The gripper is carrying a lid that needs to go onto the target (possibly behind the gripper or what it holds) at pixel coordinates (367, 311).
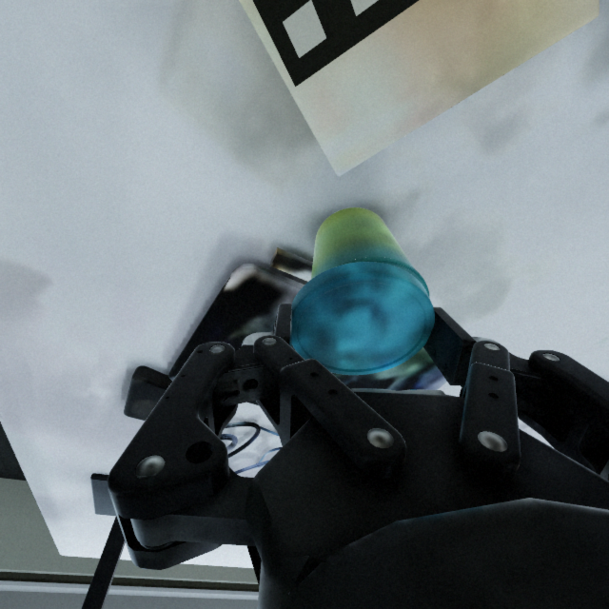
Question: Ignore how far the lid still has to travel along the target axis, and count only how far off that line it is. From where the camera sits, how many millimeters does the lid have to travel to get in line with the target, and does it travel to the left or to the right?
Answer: 5.5 mm, to the right
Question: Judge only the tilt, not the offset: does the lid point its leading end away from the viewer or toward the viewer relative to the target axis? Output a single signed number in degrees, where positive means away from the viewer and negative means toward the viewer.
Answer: +0.6
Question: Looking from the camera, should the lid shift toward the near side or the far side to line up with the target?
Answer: Far side
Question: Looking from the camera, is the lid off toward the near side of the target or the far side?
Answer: Near side
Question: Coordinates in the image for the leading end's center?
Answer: (358, 319)
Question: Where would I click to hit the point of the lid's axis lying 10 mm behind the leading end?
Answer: (360, 333)
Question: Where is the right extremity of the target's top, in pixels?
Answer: (430, 298)
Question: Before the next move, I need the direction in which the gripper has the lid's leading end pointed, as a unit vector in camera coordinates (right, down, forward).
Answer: [0.01, -0.66, 0.75]
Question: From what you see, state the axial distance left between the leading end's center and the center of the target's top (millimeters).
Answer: 8.0 mm
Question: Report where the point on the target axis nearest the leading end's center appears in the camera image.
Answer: (369, 321)
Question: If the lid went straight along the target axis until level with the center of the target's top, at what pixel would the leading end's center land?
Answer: (356, 308)
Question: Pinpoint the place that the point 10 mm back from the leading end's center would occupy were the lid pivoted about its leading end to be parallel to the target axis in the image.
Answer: (360, 333)
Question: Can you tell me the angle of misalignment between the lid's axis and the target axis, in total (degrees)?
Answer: 0.8 degrees
